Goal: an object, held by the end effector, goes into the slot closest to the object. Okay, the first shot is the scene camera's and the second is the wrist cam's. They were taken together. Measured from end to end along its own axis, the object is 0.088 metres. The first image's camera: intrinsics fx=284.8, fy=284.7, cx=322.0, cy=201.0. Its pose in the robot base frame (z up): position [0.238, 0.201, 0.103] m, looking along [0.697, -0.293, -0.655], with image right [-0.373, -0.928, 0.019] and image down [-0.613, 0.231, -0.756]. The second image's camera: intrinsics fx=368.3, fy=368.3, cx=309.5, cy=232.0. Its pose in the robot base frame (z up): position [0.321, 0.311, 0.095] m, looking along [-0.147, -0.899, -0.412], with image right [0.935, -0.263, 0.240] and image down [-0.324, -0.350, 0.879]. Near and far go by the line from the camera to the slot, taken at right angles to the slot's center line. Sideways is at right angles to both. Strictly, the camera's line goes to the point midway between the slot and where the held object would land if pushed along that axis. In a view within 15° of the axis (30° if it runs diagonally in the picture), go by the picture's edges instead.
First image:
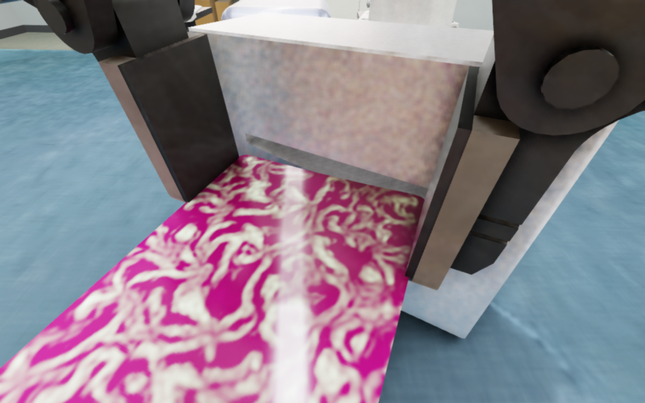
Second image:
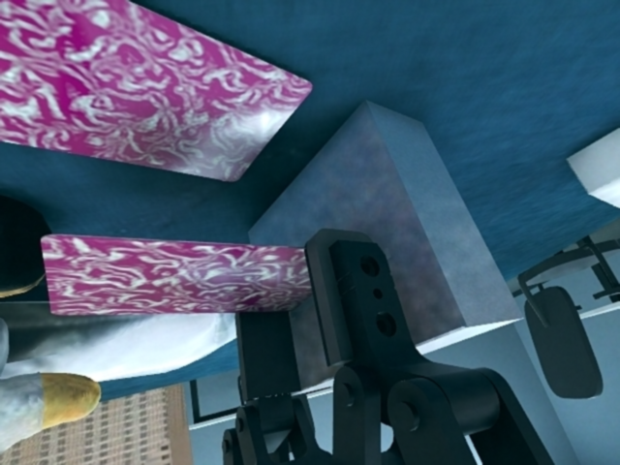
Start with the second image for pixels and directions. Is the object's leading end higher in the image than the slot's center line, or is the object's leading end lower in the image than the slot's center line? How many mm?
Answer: 0.1 mm lower

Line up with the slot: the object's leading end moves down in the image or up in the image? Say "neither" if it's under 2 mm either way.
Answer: neither

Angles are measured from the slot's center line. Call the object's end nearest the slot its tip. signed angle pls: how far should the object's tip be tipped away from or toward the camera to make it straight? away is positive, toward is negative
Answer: +7°

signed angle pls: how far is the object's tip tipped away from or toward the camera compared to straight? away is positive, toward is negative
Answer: -7°

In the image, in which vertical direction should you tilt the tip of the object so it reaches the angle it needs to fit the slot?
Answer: Up
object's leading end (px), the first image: (324, 173)
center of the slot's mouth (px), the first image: (330, 168)
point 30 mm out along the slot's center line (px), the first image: (268, 234)
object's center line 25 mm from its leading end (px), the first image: (282, 237)
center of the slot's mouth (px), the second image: (331, 284)
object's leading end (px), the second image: (325, 284)
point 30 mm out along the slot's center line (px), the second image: (265, 286)
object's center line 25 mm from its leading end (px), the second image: (265, 284)
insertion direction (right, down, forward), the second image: [0.79, 0.07, 0.60]
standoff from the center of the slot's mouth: 3.3 mm
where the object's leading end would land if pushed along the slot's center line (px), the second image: (331, 284)
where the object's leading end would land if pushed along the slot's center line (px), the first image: (330, 168)
